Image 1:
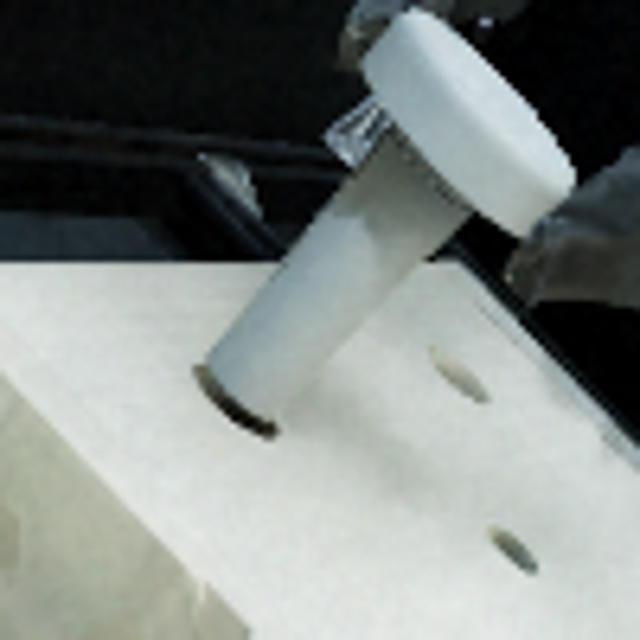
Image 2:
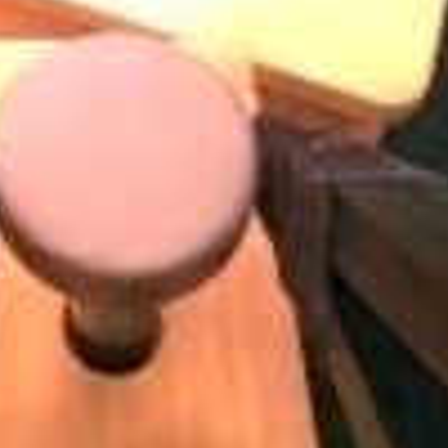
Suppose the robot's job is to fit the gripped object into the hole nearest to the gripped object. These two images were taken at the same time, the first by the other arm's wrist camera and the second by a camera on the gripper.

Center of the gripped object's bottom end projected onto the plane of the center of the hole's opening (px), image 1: [229, 400]
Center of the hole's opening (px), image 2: [112, 324]
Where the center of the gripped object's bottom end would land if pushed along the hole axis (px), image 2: [113, 309]
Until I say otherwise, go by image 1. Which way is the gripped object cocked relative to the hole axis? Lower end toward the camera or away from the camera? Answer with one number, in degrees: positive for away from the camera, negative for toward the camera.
-2.1
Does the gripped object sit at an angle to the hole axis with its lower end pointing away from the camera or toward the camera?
Toward
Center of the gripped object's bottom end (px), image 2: [114, 303]
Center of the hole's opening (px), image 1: [236, 401]
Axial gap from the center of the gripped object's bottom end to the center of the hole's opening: 2.6 mm
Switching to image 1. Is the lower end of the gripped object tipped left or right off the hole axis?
Left
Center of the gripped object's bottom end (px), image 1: [239, 387]
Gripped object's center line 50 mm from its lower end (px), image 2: [119, 163]
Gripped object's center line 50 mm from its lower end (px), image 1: [467, 127]
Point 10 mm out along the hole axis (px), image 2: [116, 298]
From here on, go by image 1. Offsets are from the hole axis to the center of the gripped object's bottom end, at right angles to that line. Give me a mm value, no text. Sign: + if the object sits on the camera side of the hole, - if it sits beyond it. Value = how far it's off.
2.1
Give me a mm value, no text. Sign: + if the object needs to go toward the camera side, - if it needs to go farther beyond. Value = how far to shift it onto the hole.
-2.1
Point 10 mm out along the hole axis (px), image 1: [275, 350]
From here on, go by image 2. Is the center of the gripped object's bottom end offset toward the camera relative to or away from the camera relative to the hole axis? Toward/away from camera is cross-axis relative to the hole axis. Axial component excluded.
Away
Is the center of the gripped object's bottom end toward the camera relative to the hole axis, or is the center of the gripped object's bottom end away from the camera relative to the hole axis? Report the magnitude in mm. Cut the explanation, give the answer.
Away, 2.3 mm
